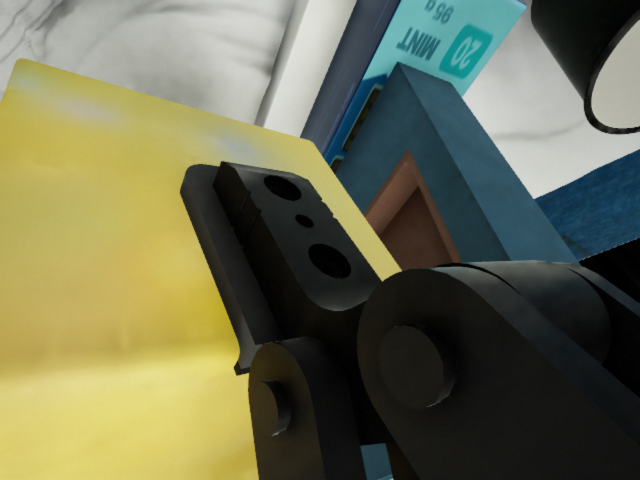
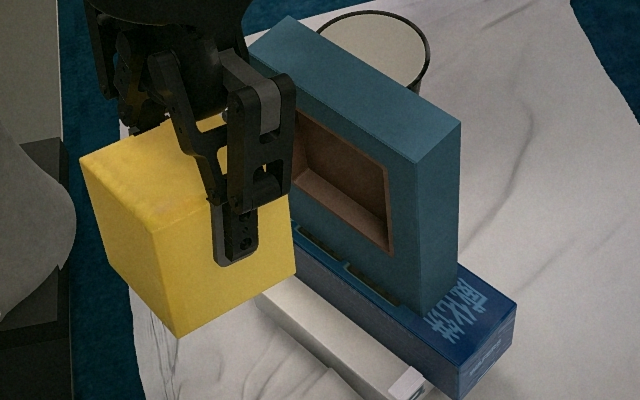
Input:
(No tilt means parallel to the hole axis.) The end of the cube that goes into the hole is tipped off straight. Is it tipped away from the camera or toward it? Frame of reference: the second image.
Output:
away
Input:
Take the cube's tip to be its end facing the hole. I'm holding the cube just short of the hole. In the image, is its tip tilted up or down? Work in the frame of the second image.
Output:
Down
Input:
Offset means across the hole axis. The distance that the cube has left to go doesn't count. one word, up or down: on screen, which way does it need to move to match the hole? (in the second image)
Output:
down
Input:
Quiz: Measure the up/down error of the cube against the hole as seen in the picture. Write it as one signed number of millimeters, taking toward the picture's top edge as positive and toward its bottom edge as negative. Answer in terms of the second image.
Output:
+23.6 mm
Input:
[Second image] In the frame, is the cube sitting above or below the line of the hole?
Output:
Above
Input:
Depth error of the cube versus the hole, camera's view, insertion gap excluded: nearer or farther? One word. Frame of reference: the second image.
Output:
nearer
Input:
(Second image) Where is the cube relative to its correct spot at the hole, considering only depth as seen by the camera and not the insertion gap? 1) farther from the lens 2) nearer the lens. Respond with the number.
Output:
2
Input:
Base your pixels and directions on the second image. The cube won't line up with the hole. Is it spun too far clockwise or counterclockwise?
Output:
It's spun 9° too far counterclockwise.
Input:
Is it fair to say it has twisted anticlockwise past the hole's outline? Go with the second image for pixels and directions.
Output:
Yes
